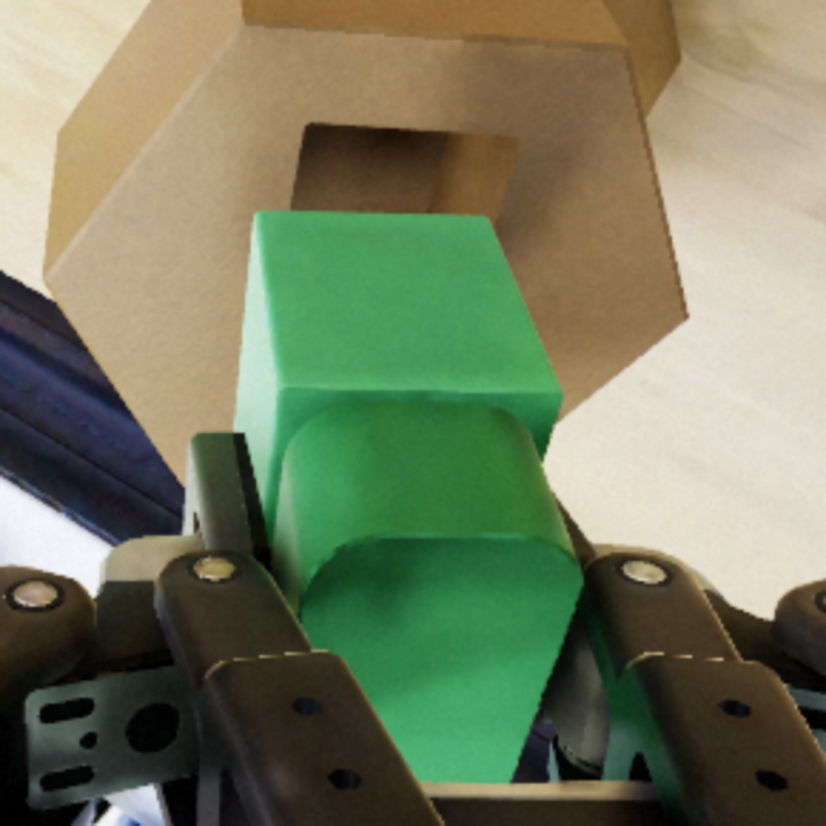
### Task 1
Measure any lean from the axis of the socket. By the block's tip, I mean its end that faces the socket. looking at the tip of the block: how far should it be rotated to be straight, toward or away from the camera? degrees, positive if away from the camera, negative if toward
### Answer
-4°
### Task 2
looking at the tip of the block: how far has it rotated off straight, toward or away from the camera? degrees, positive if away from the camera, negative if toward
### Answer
+4°
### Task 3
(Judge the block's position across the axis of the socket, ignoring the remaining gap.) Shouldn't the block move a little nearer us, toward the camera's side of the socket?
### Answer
No
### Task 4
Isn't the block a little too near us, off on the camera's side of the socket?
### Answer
Yes
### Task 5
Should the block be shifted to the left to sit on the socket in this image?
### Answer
No
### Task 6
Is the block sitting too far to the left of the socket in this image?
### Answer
Yes
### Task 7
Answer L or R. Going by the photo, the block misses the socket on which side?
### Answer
L
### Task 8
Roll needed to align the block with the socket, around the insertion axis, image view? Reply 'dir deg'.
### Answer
cw 2
